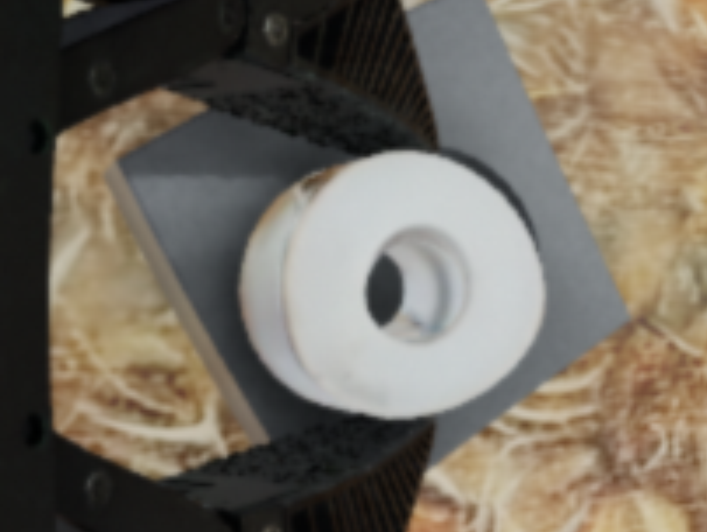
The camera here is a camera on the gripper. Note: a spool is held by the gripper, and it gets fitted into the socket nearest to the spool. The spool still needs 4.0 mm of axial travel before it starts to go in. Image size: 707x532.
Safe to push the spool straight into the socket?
Not yet. Shift the spool 5.4 mm toward the top of the picture and 18.8 mm to the far side. Then guide it straight in.

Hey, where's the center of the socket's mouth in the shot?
(435, 265)

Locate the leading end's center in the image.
(363, 291)

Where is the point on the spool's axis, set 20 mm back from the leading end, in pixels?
(398, 291)

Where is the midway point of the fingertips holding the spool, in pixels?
(419, 286)

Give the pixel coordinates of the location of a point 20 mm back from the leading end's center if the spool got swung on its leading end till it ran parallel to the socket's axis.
(398, 291)

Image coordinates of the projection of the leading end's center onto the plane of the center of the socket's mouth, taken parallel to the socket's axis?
(357, 290)

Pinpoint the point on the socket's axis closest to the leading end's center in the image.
(443, 264)
